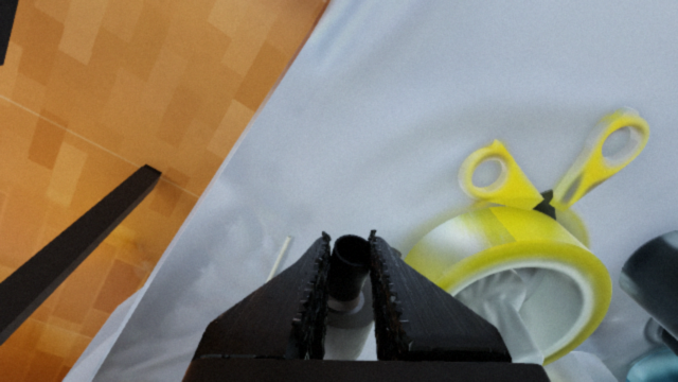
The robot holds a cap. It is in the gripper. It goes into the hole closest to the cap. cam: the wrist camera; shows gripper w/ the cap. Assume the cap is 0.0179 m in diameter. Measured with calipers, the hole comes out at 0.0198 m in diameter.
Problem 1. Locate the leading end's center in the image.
(341, 286)
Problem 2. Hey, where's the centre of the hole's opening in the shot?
(339, 294)
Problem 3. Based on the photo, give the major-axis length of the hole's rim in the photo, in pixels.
43 px
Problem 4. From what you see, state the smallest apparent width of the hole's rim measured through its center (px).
31 px
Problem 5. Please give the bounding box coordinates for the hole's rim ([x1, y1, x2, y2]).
[318, 278, 360, 311]
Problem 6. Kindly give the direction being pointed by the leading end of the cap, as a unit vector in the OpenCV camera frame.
[-0.21, 0.79, 0.57]
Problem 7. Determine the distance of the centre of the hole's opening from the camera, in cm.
15.7 cm
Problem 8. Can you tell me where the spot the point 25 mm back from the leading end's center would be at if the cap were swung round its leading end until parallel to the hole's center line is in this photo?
(355, 244)
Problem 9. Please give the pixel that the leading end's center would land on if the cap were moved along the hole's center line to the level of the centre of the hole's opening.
(340, 291)
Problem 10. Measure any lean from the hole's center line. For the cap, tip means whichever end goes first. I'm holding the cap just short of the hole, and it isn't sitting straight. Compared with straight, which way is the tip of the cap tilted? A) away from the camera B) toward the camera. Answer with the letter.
A
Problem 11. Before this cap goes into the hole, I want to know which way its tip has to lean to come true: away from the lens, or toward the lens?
Toward the lens
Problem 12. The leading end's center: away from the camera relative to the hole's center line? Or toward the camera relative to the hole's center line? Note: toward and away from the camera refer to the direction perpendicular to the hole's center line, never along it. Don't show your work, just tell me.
Away
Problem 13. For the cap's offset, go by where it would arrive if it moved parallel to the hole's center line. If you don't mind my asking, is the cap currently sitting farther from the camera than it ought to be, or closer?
farther
